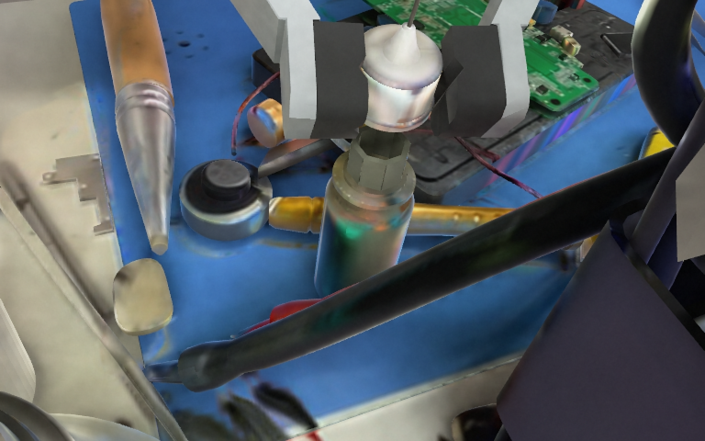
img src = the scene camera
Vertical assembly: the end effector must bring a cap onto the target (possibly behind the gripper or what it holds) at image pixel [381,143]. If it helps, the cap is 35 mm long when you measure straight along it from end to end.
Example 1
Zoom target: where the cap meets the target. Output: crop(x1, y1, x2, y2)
crop(280, 0, 530, 250)
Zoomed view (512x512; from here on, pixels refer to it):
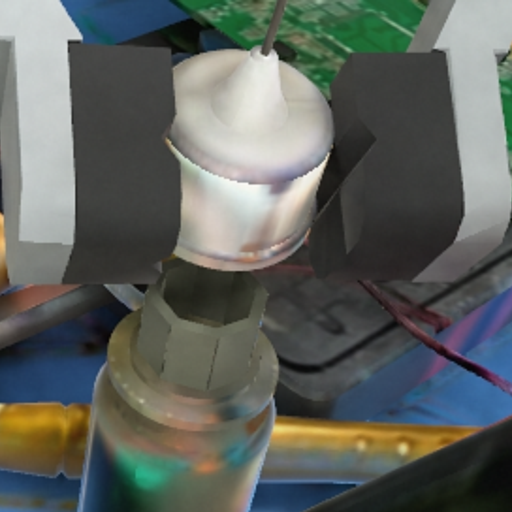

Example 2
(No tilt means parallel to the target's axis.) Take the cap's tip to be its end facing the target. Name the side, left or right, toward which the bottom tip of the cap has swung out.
left

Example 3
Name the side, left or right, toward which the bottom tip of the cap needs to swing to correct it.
right

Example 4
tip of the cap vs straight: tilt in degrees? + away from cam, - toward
+9.8°

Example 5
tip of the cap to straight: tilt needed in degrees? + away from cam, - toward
-9.8°

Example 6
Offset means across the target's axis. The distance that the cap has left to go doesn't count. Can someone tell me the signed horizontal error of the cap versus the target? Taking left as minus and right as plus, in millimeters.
-0.6 mm

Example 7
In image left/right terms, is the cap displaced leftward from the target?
Yes

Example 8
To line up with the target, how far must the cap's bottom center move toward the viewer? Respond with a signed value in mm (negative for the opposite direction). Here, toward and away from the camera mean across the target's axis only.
2.6

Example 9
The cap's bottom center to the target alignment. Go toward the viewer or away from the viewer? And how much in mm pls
Toward, 2.6 mm
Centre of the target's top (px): (207, 293)
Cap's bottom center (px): (222, 196)
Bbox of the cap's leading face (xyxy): [129, 126, 313, 271]
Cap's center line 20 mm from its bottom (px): (265, 48)
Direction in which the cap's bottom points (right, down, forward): [-0.15, 0.50, 0.85]
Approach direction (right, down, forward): [-0.12, 0.65, 0.75]
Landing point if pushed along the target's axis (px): (205, 277)
